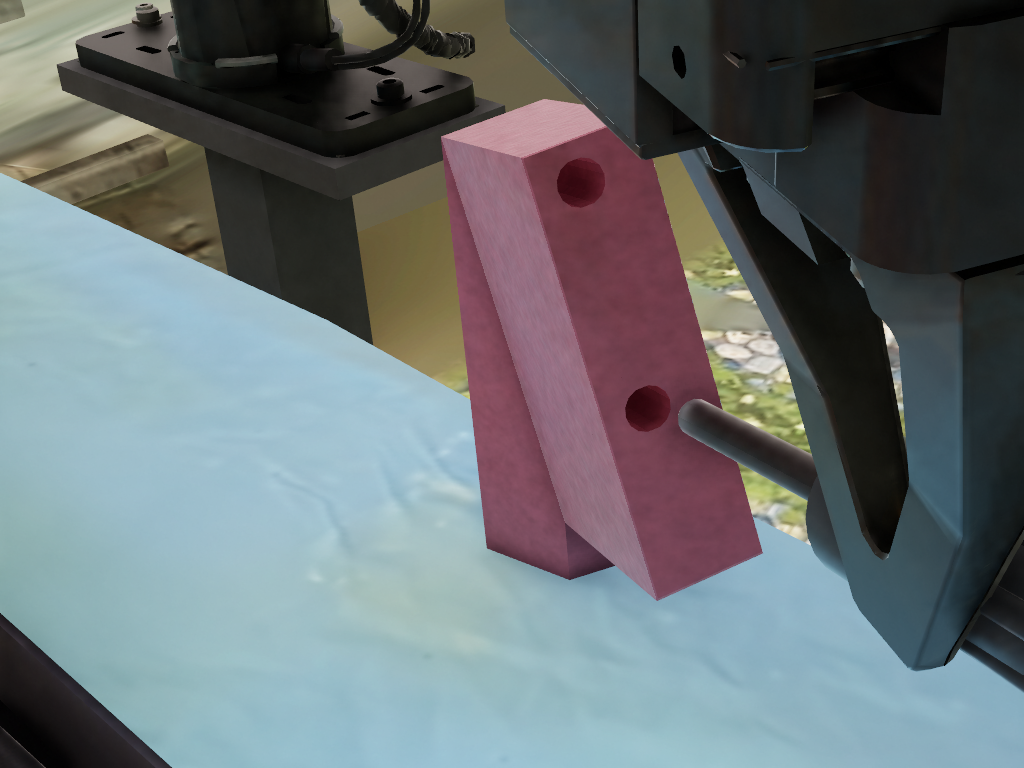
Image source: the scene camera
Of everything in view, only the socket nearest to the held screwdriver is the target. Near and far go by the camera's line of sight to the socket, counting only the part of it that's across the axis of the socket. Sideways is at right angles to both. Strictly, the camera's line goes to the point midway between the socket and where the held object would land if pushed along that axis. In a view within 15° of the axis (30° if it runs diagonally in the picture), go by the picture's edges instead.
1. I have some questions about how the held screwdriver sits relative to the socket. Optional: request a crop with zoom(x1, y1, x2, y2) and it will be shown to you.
zoom(610, 300, 800, 490)
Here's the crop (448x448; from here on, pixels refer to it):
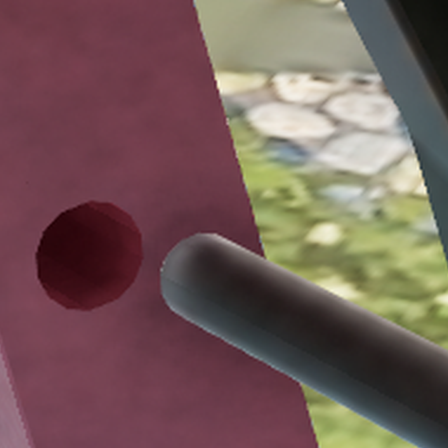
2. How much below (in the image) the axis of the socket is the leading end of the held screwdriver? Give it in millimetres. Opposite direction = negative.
-2.7
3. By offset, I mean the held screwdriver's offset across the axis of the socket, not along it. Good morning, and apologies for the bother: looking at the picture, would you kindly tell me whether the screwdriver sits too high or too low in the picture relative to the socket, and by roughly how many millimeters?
Too high, by 2.7 mm
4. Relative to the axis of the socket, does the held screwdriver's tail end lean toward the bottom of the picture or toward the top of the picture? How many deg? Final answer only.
0.1° down
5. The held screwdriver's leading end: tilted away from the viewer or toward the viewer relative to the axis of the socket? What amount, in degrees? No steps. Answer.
1.1° toward
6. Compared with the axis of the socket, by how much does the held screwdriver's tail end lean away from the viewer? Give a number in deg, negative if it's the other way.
1.1
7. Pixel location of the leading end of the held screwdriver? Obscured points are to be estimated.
(191, 271)
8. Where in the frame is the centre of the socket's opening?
(89, 256)
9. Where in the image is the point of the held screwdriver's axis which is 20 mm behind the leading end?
(322, 344)
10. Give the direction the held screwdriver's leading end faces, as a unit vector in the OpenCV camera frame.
[-0.33, -0.22, 0.92]
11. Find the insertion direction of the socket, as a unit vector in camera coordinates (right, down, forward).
[-0.31, -0.21, 0.92]
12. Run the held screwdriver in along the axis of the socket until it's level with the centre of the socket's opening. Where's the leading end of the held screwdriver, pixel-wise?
(97, 218)
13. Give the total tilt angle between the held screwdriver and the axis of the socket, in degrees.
1.1
